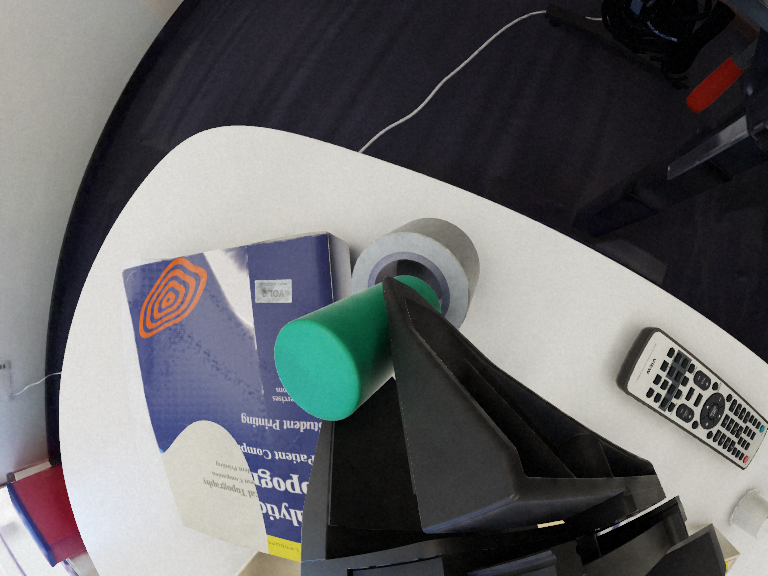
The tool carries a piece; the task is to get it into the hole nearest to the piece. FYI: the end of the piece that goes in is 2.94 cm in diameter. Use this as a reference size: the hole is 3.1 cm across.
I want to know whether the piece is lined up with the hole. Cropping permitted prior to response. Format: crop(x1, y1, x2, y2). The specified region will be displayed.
crop(250, 160, 550, 460)
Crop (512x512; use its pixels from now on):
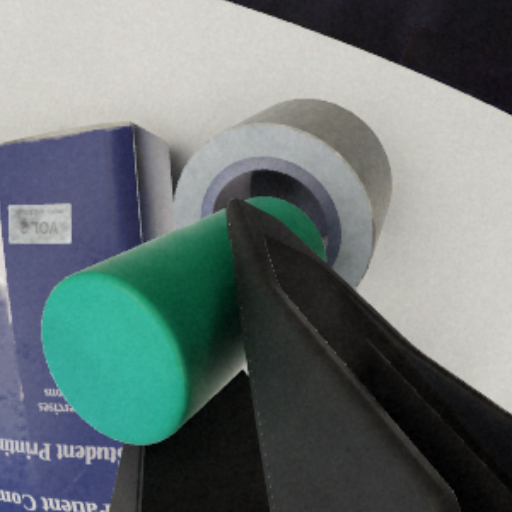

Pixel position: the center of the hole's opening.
(268, 228)

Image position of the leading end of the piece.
(270, 256)

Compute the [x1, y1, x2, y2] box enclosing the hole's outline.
[212, 169, 328, 284]

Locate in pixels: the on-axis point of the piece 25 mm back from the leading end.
(218, 289)

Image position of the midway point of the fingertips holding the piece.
(215, 258)

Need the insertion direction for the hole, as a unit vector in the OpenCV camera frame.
[0.36, -0.33, 0.87]

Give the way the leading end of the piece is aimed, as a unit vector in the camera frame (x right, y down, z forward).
[0.47, -0.21, 0.86]

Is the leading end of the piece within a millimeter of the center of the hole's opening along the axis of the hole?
no

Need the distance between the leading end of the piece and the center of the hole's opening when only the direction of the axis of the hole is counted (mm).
10 mm

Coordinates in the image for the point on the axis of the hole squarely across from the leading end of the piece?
(256, 243)

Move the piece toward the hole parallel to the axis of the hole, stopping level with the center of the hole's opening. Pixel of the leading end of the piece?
(281, 241)

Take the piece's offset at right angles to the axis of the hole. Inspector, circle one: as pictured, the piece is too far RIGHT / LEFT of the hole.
Right

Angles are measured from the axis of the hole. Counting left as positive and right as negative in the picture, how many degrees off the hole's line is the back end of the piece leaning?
7°

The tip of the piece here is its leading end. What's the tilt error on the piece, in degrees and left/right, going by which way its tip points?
7° right

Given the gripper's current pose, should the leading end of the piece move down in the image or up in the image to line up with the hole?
up

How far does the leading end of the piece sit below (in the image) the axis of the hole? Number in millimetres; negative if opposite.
3

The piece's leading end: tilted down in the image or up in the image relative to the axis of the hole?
down

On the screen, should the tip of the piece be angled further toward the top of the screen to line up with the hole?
Yes
